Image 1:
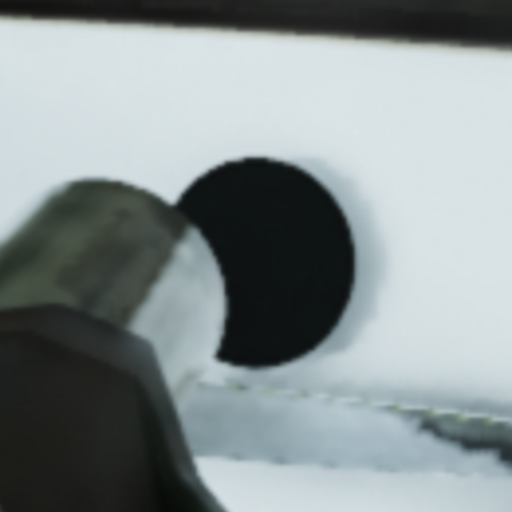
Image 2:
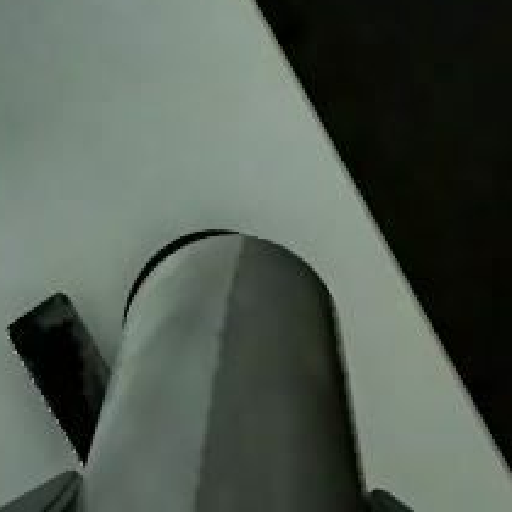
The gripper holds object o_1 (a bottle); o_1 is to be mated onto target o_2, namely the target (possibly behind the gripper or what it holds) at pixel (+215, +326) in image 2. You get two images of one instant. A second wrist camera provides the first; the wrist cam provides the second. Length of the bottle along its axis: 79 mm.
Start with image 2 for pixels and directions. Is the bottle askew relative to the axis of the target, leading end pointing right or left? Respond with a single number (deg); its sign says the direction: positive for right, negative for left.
+10.9
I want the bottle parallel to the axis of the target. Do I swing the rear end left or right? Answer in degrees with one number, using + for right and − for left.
+10.9
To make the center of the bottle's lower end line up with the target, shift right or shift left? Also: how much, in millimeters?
4.8 mm right
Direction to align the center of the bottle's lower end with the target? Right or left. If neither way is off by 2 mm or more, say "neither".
Right
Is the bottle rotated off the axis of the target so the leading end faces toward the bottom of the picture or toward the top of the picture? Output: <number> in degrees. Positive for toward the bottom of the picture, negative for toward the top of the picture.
-18.3
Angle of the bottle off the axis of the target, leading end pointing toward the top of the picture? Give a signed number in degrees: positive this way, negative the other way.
+18.3
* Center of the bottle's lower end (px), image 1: (105, 296)
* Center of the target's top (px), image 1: (253, 263)
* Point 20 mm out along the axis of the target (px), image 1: (200, 264)
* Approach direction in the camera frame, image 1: [0.34, 0.00, 0.94]
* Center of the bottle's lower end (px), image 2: (233, 345)
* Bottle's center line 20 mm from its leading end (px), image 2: (229, 409)
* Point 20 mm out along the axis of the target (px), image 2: (235, 334)
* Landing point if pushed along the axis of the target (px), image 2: (188, 326)
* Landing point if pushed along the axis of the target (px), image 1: (236, 287)
